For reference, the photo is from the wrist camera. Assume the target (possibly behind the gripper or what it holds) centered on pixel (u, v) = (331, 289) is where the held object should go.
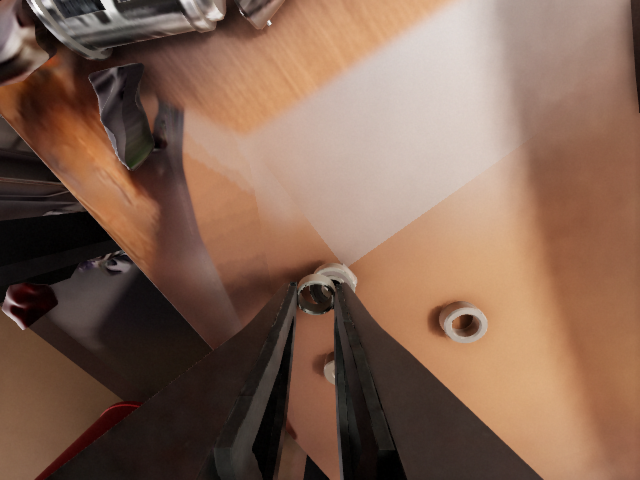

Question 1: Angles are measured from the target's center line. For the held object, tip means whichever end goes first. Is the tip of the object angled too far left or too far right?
Too far left
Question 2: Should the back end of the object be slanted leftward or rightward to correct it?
It should be slanted leftward.
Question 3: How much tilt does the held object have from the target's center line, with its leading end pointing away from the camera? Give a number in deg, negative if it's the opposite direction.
-4.8
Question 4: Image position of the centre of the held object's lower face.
(316, 290)
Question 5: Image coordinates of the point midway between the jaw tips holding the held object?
(315, 294)
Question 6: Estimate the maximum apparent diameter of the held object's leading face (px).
38
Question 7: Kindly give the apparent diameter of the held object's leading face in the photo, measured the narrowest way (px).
33
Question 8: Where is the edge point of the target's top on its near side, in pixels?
(336, 268)
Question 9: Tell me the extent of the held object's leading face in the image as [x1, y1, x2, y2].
[297, 273, 335, 306]
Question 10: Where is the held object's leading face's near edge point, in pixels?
(319, 273)
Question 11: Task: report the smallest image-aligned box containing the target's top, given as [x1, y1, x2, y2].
[309, 268, 354, 310]
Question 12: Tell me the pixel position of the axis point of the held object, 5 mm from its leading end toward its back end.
(315, 296)
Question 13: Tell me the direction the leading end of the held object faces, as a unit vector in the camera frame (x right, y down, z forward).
[0.02, -0.35, 0.94]
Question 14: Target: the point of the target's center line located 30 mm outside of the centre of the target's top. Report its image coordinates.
(326, 330)
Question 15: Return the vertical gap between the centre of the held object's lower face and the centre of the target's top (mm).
2.7
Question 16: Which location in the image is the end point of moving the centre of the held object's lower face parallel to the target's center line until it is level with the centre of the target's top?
(316, 287)
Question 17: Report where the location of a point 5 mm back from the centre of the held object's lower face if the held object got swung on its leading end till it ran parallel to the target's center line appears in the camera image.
(314, 295)
